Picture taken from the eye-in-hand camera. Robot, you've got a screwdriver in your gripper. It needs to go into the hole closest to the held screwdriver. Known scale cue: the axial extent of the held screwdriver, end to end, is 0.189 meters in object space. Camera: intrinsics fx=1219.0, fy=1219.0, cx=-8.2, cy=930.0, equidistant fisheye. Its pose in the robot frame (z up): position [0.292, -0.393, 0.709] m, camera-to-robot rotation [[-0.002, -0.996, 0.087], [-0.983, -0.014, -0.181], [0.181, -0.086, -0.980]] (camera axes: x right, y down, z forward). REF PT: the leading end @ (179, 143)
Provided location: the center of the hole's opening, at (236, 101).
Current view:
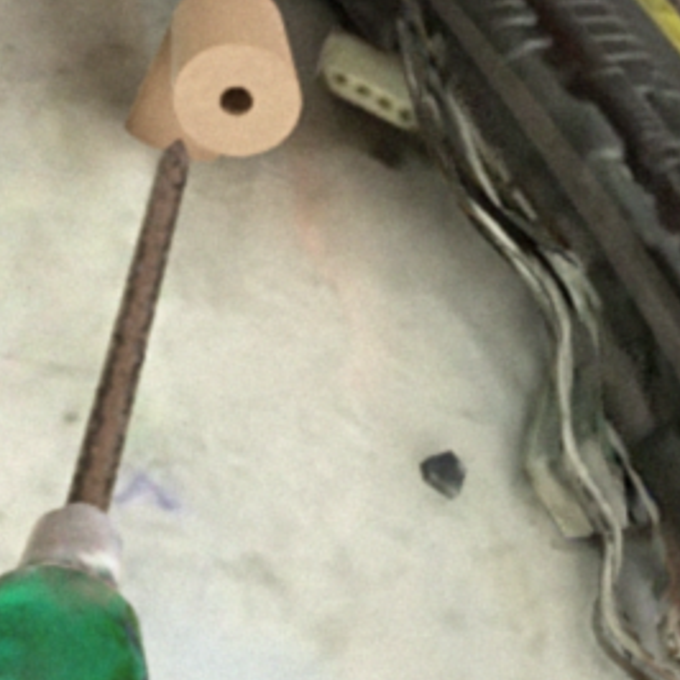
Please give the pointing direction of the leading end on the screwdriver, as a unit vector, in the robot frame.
[0.92, -0.27, -0.29]
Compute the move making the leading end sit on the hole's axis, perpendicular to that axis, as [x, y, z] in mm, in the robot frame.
[-0.5, -9.0, 3.5]
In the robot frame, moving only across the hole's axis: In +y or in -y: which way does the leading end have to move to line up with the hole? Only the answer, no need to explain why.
-y
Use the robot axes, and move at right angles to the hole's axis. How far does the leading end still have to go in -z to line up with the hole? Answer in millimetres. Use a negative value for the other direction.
-3.5
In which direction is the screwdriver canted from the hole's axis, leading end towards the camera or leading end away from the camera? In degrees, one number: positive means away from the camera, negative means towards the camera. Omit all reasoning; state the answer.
-4.3
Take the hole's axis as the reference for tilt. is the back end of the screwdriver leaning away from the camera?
yes
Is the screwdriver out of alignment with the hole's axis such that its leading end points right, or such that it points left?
Right
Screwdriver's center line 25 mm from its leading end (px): (160, 218)
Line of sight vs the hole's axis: 20.5°
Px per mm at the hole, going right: 5.9
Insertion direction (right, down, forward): [0.12, -0.86, 0.50]
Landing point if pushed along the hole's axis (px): (179, 102)
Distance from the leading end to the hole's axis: 9.7 mm
